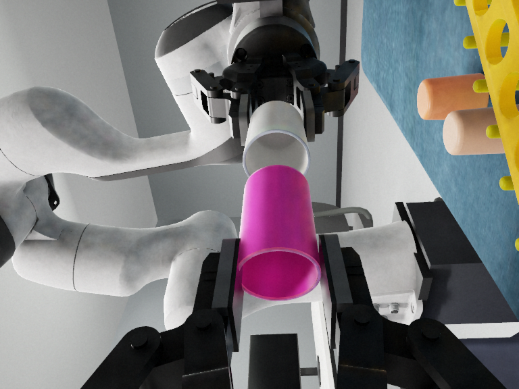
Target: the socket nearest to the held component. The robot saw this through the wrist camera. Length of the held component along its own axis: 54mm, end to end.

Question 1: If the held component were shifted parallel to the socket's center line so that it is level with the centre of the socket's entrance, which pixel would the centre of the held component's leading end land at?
[275, 155]
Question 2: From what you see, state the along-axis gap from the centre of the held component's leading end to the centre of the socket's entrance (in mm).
31.4 mm
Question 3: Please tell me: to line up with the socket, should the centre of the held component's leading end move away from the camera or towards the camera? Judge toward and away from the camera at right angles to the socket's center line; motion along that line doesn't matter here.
away
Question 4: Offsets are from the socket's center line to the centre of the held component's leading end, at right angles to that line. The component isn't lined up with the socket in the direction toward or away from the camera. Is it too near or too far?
Too near
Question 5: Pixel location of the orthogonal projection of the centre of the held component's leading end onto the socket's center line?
[277, 192]
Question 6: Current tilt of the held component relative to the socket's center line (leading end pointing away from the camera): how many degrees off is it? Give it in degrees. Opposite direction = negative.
-11
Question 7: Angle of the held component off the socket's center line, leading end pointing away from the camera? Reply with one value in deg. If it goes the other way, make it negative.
-11
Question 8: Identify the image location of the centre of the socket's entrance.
[276, 161]
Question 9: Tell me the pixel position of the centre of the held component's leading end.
[276, 185]
